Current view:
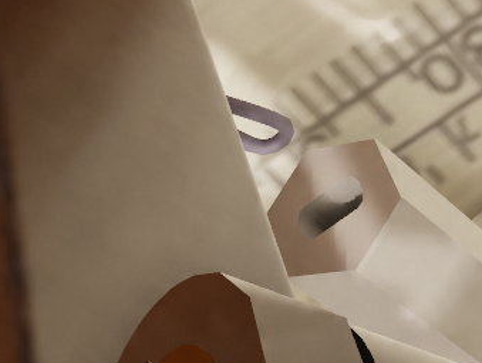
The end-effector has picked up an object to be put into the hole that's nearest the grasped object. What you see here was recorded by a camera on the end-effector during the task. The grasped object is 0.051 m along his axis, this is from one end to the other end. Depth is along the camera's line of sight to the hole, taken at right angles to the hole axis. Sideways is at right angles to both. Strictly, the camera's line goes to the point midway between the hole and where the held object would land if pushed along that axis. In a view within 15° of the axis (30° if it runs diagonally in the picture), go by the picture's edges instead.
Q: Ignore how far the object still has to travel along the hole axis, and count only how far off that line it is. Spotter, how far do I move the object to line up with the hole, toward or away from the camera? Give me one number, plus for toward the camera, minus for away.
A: +1.2 mm

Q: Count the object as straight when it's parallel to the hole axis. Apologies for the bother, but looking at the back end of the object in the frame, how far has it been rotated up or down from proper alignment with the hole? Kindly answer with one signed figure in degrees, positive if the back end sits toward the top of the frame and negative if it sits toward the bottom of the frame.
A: -14.6°

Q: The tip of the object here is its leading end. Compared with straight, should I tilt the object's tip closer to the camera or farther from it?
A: Farther from the camera.

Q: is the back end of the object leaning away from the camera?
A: yes

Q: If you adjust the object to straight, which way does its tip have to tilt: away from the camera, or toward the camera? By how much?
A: Away from the camera, 14.7 degrees

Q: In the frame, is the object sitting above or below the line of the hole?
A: Above

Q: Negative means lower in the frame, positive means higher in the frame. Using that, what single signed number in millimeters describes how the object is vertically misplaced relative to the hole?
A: +2.4 mm

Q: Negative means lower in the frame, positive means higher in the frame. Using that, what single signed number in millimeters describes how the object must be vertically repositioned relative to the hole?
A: -2.4 mm
